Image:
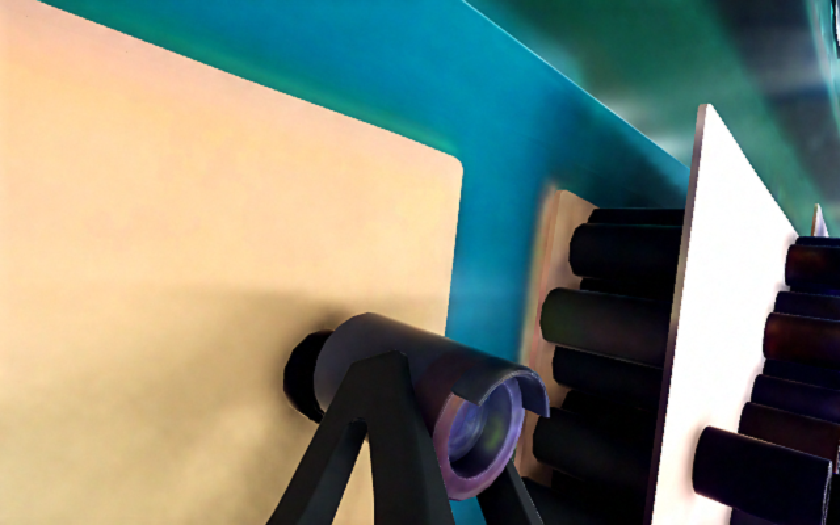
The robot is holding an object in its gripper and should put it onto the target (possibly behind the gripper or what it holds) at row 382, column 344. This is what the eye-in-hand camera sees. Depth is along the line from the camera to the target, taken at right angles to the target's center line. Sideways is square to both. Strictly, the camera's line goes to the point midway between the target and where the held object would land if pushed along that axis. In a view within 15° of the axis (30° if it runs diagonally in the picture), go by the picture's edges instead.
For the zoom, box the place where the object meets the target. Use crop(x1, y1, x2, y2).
crop(210, 195, 540, 525)
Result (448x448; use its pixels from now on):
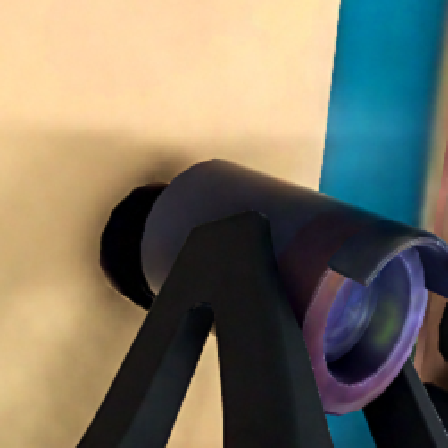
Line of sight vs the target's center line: 40.5°
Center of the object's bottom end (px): (206, 232)
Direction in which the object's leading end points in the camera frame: [-0.67, -0.15, 0.72]
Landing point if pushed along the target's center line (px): (201, 230)
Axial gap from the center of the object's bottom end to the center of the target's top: 1.6 mm
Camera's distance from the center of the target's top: 13.4 cm
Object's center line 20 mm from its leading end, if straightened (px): (275, 259)
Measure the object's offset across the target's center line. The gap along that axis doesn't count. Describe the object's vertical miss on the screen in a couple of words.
Too far up
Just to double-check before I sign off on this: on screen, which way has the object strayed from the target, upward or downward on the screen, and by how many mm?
Upward, 5.5 mm
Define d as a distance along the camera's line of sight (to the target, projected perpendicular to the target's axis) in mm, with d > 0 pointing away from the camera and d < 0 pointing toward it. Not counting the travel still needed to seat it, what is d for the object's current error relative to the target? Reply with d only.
2.0
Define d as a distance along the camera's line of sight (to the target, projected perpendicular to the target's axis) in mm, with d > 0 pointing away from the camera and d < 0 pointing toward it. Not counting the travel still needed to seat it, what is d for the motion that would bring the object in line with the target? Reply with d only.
-2.0
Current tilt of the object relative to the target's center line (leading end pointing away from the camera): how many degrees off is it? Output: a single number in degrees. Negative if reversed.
0.3
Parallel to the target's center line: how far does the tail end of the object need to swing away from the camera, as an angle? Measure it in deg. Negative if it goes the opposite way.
0.3
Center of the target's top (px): (183, 253)
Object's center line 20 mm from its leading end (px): (271, 266)
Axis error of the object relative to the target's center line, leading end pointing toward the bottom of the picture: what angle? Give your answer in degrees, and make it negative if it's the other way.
-4.2
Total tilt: 4.2°
